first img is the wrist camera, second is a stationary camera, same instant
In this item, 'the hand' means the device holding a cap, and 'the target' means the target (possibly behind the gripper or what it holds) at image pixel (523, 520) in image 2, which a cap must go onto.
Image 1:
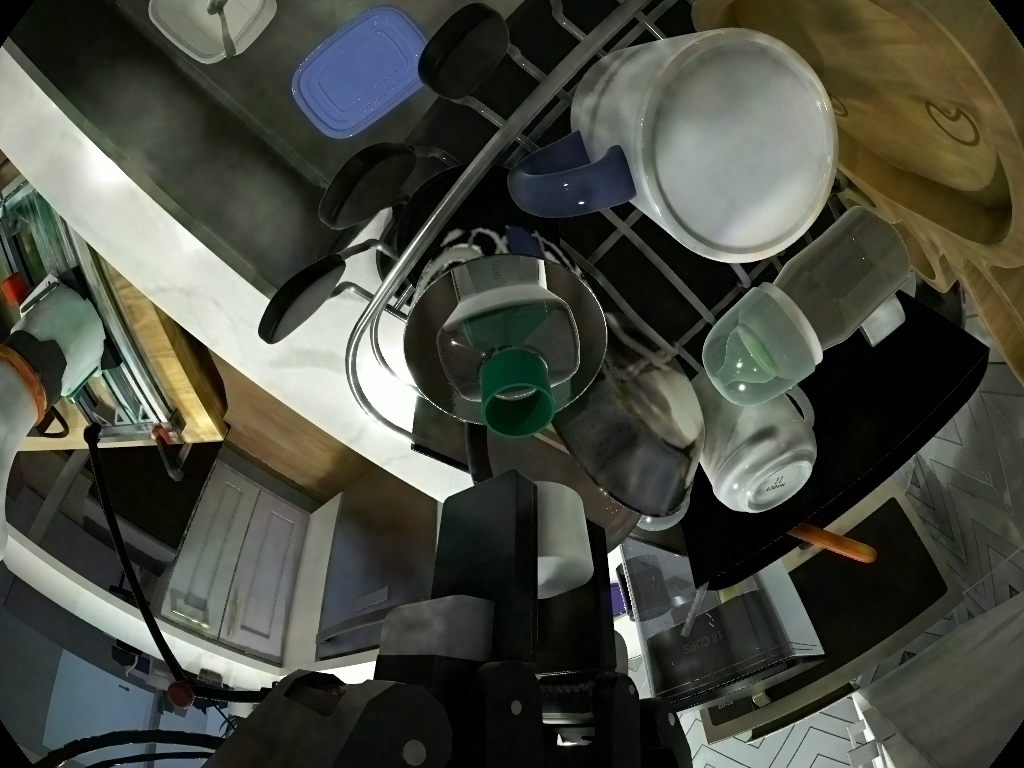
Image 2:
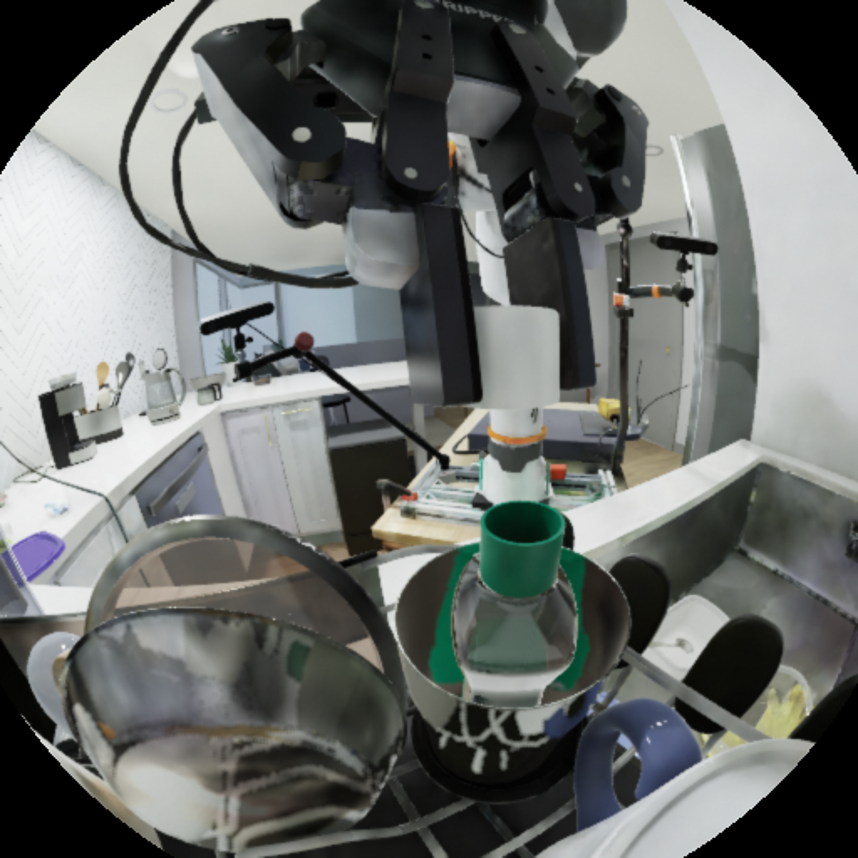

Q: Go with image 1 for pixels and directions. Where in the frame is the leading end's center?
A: [533, 510]
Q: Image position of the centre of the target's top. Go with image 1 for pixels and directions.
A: [518, 412]
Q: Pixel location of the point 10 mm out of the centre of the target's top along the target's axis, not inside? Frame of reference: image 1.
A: [522, 438]
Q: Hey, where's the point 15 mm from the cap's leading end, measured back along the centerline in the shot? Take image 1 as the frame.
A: [538, 567]
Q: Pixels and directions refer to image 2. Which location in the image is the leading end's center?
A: [503, 398]
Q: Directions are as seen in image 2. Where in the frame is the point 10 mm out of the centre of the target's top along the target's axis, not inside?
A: [525, 482]
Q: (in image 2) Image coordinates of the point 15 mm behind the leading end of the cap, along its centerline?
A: [501, 326]
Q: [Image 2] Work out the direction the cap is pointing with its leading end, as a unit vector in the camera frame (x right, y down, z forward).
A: [0.04, 0.97, 0.25]
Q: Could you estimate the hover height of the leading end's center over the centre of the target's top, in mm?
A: 28.8 mm
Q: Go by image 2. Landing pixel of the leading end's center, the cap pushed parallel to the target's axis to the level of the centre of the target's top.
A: [501, 519]
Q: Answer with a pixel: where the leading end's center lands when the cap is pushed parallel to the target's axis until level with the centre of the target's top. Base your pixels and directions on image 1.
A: [520, 425]
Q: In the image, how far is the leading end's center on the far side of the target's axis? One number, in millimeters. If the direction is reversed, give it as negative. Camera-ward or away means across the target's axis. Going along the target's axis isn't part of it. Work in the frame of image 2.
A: 0.3
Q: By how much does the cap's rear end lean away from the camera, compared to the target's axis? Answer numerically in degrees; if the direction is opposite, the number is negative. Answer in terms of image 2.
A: 3
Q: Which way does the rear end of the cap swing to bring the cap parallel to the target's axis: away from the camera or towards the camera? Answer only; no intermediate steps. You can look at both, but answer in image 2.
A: Towards
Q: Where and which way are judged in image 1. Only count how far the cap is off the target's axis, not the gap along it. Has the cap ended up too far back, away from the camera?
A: Yes
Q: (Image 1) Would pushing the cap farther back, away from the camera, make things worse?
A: Yes
